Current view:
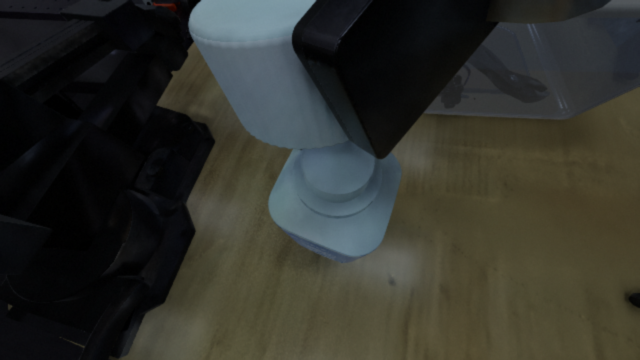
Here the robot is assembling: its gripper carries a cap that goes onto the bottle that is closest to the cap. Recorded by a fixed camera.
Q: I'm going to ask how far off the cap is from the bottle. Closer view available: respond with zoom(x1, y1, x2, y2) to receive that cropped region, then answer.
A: zoom(210, 0, 500, 290)
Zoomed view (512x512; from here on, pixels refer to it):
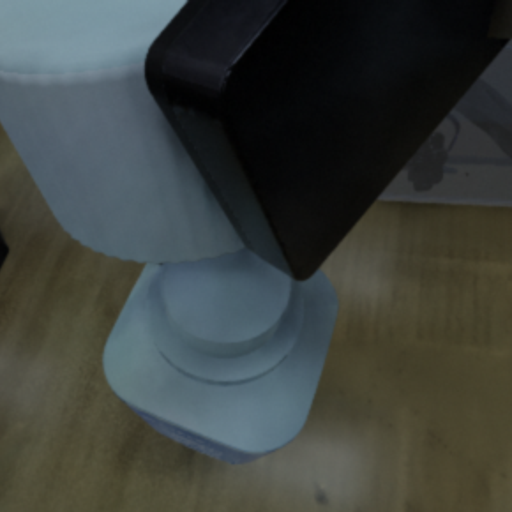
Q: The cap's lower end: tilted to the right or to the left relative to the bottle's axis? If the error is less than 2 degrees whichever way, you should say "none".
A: right
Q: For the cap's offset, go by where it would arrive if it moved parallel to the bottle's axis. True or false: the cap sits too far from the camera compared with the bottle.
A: True
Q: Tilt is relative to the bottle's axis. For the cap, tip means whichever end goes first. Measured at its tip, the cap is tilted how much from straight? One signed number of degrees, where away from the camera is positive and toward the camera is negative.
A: -12°
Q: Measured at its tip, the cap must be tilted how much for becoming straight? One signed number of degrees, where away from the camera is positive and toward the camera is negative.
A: +12°
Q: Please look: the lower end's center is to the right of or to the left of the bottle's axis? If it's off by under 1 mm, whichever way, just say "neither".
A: left
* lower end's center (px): (192, 156)
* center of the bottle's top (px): (225, 281)
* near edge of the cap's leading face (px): (181, 265)
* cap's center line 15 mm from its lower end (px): (167, 29)
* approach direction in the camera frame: [0.04, 0.39, 0.92]
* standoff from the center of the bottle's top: 34 mm
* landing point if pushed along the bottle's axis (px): (200, 275)
